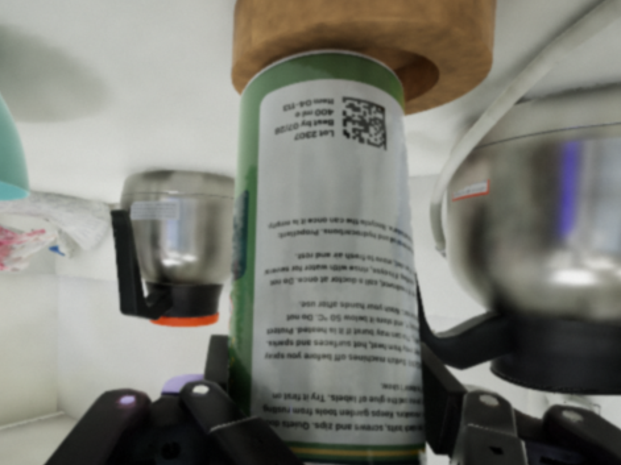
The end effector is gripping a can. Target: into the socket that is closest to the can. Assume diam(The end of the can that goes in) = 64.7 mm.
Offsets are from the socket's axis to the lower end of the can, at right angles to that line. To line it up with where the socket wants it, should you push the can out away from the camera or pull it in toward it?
Push out
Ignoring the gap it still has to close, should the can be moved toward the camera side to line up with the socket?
No
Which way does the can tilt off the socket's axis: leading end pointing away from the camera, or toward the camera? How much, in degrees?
Away, 17°
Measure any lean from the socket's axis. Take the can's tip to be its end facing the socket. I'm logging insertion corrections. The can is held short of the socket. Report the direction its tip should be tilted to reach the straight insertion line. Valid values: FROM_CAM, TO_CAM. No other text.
TO_CAM
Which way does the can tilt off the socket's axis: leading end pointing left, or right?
Left
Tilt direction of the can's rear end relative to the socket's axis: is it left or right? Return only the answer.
Right
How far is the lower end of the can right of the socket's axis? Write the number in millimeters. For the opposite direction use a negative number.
-13.3
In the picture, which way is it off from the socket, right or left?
left
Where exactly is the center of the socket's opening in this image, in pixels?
[352, 84]
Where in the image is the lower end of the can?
[318, 106]
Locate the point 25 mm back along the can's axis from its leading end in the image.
[319, 162]
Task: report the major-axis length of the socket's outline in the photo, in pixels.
166 px
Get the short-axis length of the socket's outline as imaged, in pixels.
64 px
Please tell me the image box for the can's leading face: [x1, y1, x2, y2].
[240, 46, 402, 149]
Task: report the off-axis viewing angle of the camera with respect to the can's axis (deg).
54°
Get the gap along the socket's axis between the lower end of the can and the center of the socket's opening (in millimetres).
11.1 mm
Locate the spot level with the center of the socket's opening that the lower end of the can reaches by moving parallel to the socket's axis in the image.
[320, 78]
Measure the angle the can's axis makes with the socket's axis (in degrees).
18°
